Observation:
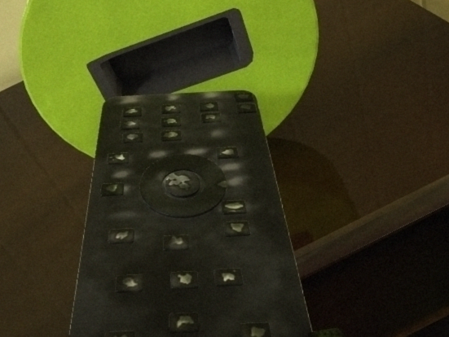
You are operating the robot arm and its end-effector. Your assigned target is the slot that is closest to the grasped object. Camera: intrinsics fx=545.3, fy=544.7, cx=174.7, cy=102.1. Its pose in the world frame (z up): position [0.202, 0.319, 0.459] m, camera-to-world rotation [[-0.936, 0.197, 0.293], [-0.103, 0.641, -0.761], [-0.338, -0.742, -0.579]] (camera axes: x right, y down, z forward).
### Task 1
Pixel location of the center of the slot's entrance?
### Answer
(172, 62)

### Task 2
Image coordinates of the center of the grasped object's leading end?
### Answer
(180, 114)

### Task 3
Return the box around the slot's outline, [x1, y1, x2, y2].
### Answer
[98, 15, 243, 106]

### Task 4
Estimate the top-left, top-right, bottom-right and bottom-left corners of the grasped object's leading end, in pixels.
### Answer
(108, 95), (249, 88), (247, 132), (114, 139)

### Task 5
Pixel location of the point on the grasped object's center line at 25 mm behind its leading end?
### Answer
(182, 157)

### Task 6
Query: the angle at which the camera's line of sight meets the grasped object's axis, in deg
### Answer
37.8

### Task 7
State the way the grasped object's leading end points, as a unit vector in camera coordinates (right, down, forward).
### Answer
[-0.02, -0.60, 0.80]

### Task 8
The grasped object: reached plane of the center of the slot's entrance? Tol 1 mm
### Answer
no

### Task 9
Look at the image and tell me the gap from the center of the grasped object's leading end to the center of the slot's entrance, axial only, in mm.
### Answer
36.4

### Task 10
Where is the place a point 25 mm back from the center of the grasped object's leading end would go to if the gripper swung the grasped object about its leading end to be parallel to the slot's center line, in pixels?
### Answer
(187, 156)

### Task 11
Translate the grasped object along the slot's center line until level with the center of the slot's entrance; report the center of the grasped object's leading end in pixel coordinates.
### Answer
(171, 65)

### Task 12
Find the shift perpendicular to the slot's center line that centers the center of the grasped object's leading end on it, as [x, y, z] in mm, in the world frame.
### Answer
[-0.8, -0.2, 1.3]

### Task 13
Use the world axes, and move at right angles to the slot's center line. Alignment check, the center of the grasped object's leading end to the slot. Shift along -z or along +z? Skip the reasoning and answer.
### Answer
+z

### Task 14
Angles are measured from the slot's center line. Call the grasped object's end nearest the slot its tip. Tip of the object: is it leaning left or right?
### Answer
Right.

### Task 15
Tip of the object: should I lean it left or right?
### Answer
Left.

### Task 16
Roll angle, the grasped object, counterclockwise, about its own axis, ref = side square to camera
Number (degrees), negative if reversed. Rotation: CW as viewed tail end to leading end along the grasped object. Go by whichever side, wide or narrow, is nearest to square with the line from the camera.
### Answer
+0.4

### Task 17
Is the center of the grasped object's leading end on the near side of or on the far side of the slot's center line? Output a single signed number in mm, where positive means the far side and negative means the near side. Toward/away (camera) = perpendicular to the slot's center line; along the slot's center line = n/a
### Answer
+1.5

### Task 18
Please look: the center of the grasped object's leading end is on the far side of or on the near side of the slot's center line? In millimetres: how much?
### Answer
1.5 mm to the far side

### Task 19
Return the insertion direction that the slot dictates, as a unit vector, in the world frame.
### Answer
[0.21, -0.98, 0.00]

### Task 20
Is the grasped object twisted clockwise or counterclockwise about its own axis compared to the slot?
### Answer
clockwise
